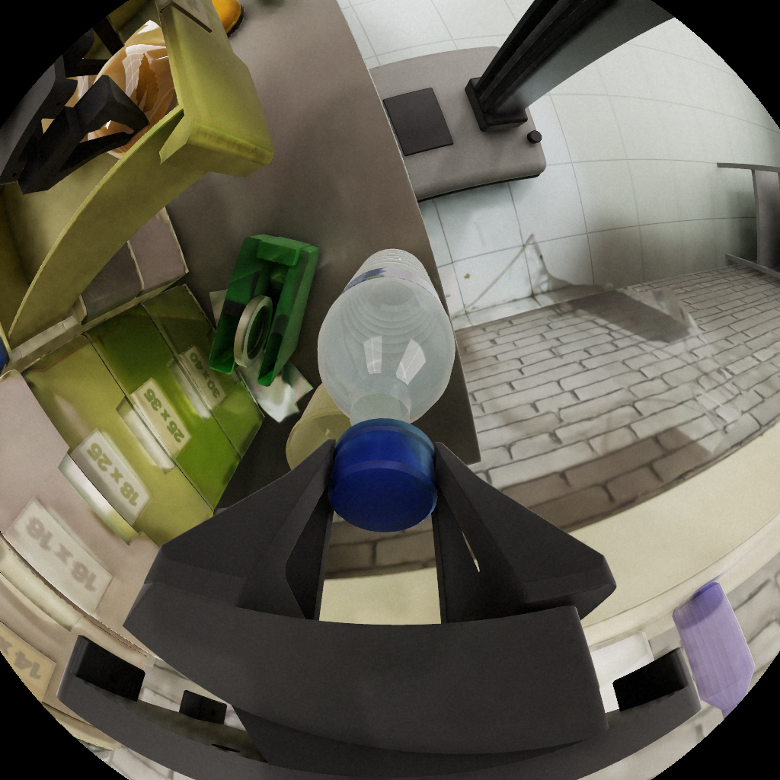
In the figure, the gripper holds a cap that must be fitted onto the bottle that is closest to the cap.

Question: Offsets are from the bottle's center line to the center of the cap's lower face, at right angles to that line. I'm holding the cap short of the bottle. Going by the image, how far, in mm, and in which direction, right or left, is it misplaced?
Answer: 3.0 mm, right
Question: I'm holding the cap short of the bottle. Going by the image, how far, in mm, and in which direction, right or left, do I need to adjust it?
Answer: 3.0 mm, left
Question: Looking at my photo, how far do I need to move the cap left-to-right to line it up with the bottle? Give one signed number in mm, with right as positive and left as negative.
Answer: -3.0 mm
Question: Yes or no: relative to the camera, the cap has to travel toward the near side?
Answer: No
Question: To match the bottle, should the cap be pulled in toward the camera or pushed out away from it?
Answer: Pushed out
